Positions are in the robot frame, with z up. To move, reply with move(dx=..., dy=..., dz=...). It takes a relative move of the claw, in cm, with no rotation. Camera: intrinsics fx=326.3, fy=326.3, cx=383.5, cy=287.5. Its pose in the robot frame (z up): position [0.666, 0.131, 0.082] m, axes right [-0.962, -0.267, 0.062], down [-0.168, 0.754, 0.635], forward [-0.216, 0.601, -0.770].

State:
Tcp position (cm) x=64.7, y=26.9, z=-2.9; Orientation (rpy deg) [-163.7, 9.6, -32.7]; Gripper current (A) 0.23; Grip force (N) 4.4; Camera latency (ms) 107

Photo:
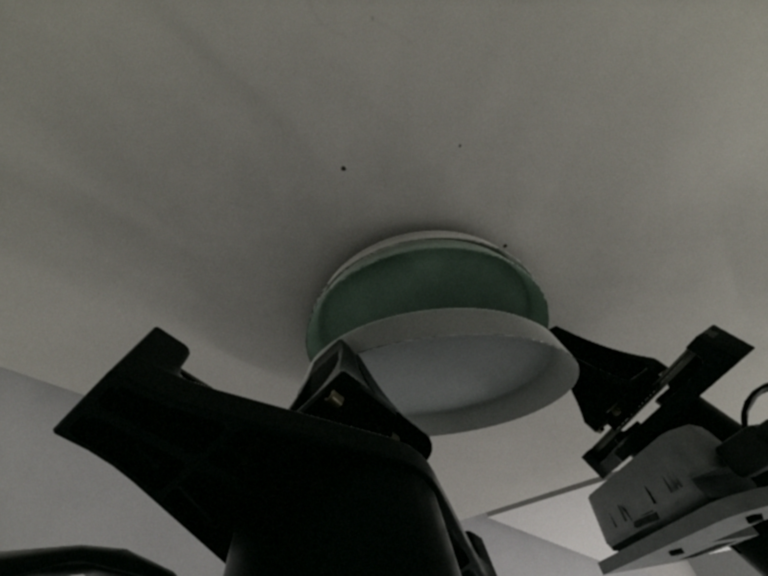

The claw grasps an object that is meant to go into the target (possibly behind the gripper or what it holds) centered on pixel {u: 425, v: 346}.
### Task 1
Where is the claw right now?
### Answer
x=64.7, y=26.9, z=-2.9
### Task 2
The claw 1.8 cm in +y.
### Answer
move(dx=0.0, dy=1.8, dz=0.0)
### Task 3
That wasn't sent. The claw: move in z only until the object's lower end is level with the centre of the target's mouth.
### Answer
move(dx=0.0, dy=0.0, dz=-2.2)
